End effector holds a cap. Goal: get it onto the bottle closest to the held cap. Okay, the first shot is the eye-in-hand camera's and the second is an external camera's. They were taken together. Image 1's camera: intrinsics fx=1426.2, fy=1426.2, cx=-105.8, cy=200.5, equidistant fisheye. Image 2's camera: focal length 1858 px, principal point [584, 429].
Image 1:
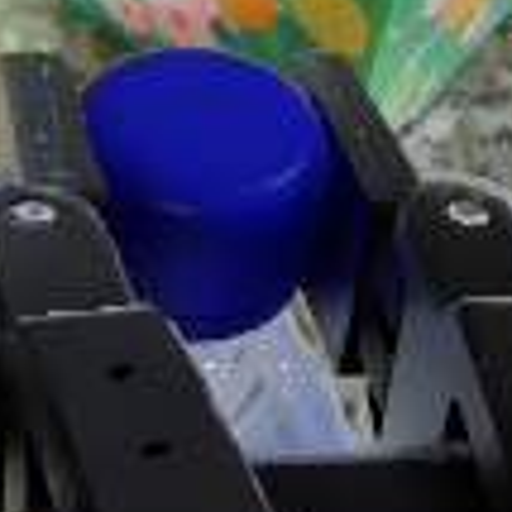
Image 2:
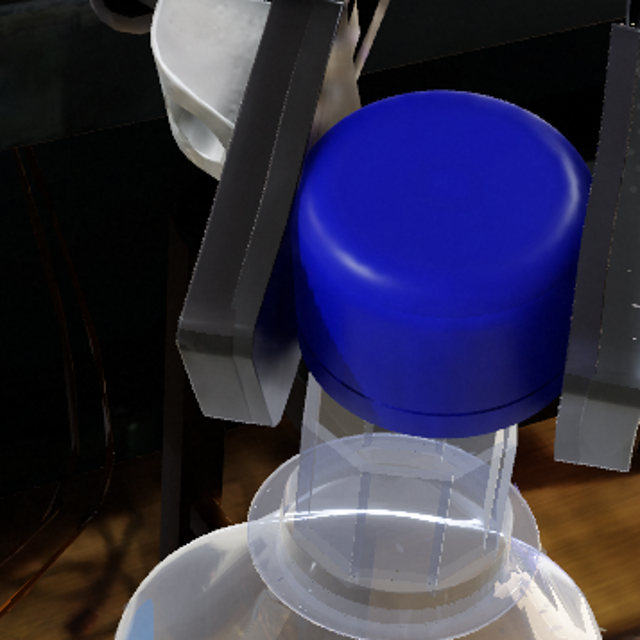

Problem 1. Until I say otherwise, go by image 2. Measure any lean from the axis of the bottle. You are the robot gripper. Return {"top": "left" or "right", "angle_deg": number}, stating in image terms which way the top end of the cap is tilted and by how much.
{"top": "left", "angle_deg": 4.0}
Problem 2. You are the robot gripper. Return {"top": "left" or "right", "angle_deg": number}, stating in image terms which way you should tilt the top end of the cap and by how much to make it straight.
{"top": "right", "angle_deg": 4.0}
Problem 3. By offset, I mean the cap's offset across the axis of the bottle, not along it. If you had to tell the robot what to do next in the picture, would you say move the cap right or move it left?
I'd say move it left.
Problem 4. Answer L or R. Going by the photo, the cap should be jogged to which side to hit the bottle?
L
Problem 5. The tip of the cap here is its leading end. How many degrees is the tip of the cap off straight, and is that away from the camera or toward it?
13.4°, away from the camera
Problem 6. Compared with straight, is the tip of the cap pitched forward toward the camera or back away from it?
The tip is pitched back away from the camera.
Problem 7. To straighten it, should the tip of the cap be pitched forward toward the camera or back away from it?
The tip should be pitched forward toward the camera.
